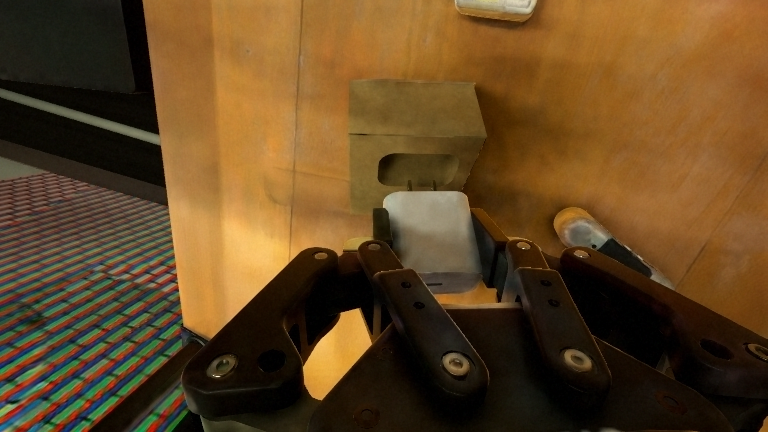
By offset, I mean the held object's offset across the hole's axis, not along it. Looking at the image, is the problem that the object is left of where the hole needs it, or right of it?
It's right of it.
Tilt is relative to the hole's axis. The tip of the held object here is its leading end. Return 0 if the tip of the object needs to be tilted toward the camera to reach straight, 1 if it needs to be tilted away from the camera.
0
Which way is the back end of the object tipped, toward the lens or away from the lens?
Toward the lens
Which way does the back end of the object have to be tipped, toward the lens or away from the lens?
Away from the lens
